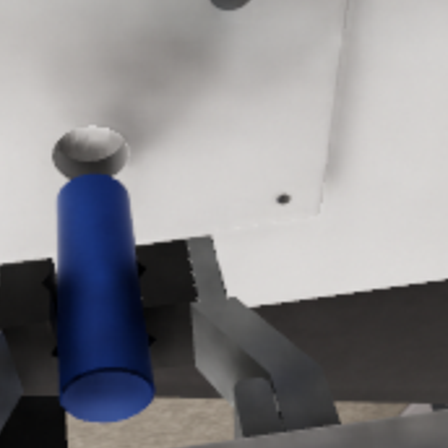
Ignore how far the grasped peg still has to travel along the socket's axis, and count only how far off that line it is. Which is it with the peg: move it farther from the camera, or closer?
Move it closer to the camera, 2.1 mm.
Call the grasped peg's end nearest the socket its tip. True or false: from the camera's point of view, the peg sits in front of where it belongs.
False
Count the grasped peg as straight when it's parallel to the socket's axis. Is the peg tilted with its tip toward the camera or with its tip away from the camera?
It's tilted 4° with its tip away from the camera.
